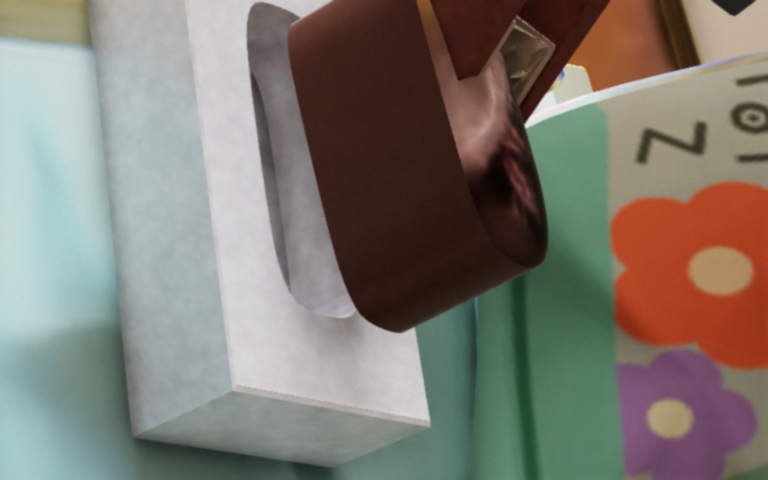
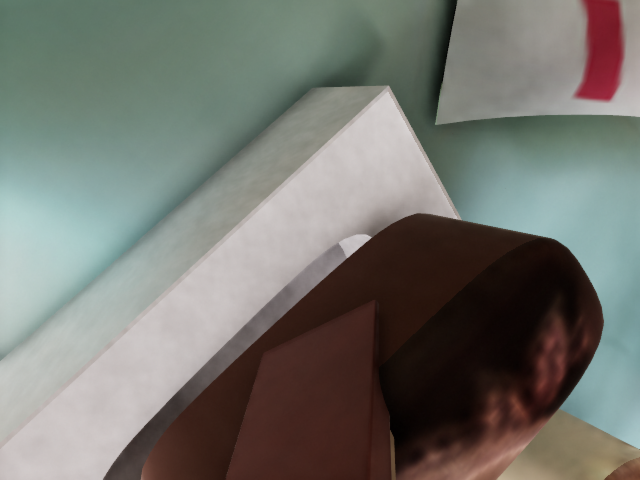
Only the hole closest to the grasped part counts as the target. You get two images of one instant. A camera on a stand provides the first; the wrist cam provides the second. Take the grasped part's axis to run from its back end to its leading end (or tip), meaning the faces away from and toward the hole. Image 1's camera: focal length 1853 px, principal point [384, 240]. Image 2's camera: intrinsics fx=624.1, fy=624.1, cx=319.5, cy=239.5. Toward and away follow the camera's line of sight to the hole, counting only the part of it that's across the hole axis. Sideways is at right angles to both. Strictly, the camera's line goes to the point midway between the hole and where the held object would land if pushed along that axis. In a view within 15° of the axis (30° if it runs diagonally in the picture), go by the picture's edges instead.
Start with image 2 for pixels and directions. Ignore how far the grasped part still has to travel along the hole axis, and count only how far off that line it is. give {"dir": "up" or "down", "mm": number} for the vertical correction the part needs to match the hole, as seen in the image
{"dir": "down", "mm": 9.3}
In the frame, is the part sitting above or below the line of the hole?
Above
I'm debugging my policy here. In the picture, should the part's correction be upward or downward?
Downward
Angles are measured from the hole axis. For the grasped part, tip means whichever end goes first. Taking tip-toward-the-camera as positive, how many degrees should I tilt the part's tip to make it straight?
8.4 degrees
